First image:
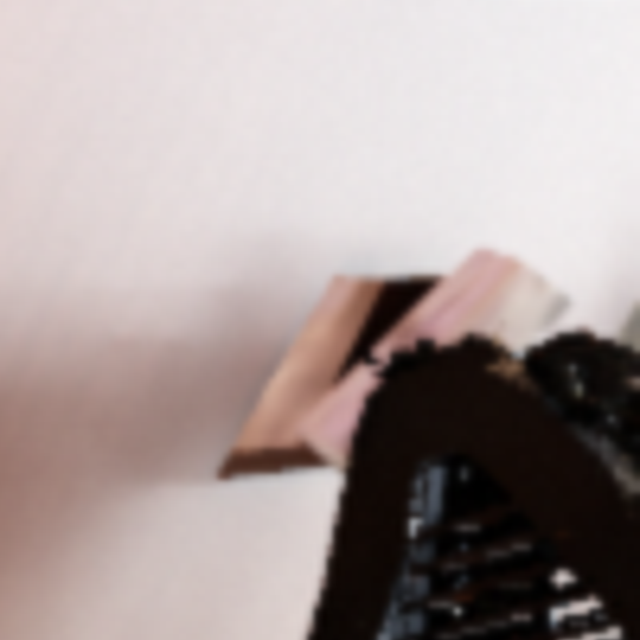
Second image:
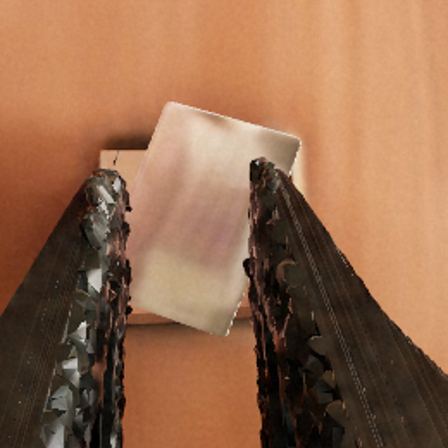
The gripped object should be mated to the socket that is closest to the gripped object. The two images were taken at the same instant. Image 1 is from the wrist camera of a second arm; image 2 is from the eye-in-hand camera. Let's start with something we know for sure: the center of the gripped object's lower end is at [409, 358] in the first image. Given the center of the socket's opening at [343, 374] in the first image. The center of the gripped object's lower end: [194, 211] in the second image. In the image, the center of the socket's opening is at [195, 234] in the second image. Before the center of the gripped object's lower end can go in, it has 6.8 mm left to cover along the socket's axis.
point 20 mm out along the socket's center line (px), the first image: [496, 415]
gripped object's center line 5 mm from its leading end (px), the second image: [195, 218]
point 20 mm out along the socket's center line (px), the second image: [199, 250]
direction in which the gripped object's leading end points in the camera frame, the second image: [0.01, -0.06, 1.00]
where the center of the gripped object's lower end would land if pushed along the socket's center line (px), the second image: [193, 208]
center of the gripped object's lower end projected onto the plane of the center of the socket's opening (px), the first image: [358, 345]
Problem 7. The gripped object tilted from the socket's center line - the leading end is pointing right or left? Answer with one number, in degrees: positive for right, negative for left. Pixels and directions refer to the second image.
1
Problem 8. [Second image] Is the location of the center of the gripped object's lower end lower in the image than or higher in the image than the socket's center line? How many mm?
higher, 4.5 mm
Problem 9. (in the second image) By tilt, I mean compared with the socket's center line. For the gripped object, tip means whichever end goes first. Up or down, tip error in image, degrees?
Up 7°
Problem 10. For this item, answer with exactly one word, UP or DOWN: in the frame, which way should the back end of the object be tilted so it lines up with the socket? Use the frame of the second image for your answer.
UP
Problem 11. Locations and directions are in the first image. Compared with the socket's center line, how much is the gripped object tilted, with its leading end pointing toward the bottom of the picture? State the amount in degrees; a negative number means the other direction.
-7
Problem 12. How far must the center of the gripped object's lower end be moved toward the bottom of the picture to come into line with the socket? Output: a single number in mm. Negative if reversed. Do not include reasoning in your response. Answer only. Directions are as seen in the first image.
4.4
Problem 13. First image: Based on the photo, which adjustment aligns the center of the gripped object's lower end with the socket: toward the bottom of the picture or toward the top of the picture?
down
